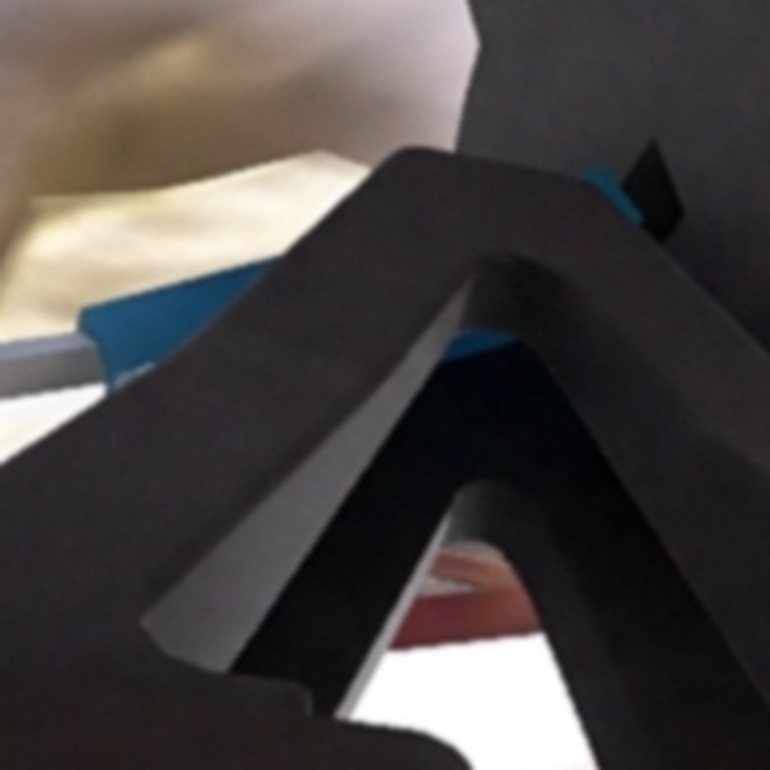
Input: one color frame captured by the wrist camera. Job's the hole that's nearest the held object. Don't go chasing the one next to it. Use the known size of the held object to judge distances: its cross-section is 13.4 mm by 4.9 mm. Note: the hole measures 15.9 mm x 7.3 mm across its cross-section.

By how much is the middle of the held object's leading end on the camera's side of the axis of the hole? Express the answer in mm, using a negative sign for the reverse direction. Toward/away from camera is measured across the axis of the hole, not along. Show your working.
Leading end at [595, 250], hole at [622, 242]
Gap along the axis ≈ 3.3 mm
Pushed straight in, it lands at [634, 252]
Its miss has a component of 13.3 px nearer to the camera
Scale that way ≈ 7.07 px/mm
Offset = 13.3 / 7.07 = 1.9 mm
Answer: 1.9

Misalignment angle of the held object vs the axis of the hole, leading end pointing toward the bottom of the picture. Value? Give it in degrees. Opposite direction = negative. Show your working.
Leading end at [595, 250]
30 mm back along its center line: [236, 334]
If it were straight, that would be at [189, 231]
The difference has a component of 98.0 px toward the bottom of the picture
At about 16.14 px/mm, that's 98.0 / 16.14 = 6.1 mm
Its tail end leans asin(6.1 / 30) = 12° that way, so its leading end points toward the top of the picture
Answer: -12

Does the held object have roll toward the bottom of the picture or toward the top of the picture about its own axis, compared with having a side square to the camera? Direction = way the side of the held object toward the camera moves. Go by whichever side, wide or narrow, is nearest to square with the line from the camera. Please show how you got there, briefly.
Across its leading end, its midline runs from [578, 225] to [613, 276]
Square to the camera, that would run from [588, 217] to [603, 283]
So it's rolled about 31° toward the top of the picture
Answer: Up

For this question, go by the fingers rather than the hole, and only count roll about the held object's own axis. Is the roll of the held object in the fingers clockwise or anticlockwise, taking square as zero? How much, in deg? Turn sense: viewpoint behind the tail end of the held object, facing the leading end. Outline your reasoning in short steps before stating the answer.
Across its leading end, its midline runs from [578, 225] to [613, 276]
Square in the fingers, that would run from [575, 230] to [616, 270]
So it's rolled about 13° clockwise
Answer: Clockwise, 13 degrees

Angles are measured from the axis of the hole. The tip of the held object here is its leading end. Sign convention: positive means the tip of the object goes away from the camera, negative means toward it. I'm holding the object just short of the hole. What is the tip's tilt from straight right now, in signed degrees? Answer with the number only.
13

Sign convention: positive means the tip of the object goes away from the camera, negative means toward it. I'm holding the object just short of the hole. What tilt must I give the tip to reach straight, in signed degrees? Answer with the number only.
-13

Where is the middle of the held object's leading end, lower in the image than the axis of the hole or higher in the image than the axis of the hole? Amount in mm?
Lower, 0.6 mm
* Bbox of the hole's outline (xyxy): [564, 134, 686, 346]
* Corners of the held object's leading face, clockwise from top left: [619, 163], [657, 215], [573, 333], [539, 282]
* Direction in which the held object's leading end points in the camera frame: [0.74, -0.13, 0.67]
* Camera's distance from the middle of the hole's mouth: 13.2 cm
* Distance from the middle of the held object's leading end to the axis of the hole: 2.0 mm
